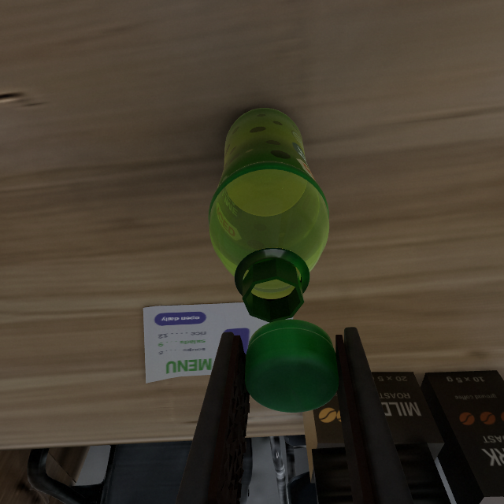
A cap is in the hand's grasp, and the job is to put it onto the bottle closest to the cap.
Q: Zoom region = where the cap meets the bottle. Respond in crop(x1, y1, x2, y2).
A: crop(200, 230, 380, 410)
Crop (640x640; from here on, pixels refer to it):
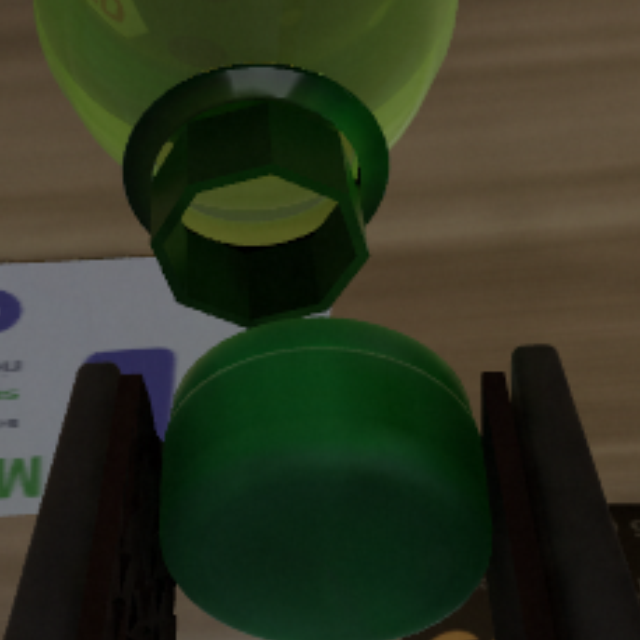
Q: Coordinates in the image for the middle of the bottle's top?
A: [259, 250]
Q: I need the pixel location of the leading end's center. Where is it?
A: [319, 423]
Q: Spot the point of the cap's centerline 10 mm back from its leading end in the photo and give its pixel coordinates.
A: [323, 511]
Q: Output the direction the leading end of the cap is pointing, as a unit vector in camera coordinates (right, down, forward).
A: [0.06, -0.56, 0.82]
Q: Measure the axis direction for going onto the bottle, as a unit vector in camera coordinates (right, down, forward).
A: [0.01, -0.56, 0.83]
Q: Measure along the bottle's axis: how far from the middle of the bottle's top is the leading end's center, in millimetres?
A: 23.1 mm
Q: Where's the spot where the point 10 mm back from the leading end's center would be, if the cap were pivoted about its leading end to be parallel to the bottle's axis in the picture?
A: [328, 511]
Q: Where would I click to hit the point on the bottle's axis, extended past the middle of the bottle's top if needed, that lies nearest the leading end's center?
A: [270, 413]
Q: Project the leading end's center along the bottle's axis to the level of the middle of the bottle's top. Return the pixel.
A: [302, 260]
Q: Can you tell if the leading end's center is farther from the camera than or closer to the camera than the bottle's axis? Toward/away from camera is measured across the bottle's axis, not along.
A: farther
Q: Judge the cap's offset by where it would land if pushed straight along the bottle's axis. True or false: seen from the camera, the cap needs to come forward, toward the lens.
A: True
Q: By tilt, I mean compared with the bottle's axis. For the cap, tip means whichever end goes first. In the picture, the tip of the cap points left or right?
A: right
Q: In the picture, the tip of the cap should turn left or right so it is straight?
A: left
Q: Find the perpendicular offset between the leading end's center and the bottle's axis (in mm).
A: 5.1
